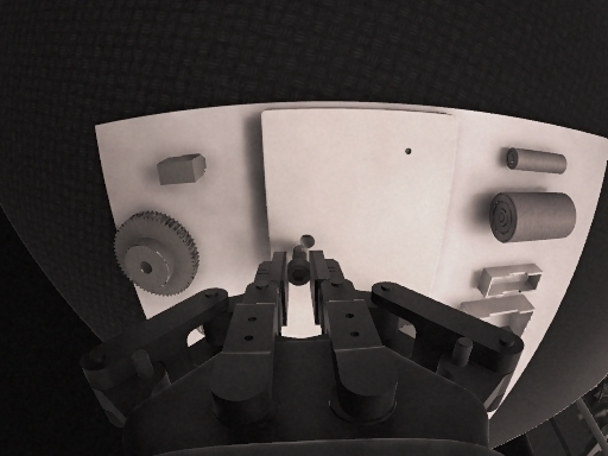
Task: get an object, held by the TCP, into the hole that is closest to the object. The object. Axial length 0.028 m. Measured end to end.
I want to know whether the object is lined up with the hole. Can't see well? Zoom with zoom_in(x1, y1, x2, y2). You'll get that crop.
zoom_in(230, 190, 350, 310)
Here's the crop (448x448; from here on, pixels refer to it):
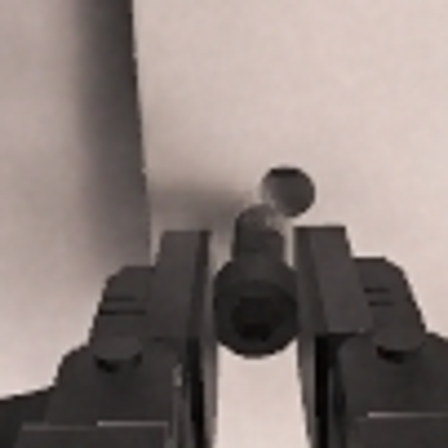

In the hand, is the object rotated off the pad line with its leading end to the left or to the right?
Right

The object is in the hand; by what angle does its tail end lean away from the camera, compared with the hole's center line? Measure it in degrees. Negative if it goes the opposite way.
-4

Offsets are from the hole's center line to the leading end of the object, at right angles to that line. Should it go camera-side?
Yes.

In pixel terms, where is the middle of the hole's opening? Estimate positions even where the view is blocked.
[285, 193]

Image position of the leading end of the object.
[260, 227]

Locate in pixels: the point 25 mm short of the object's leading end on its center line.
[255, 309]

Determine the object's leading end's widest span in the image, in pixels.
52 px

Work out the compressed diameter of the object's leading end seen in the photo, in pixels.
46 px

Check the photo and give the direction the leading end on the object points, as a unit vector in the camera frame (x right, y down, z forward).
[0.01, -0.37, 0.93]

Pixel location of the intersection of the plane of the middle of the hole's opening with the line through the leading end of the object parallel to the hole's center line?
[261, 216]
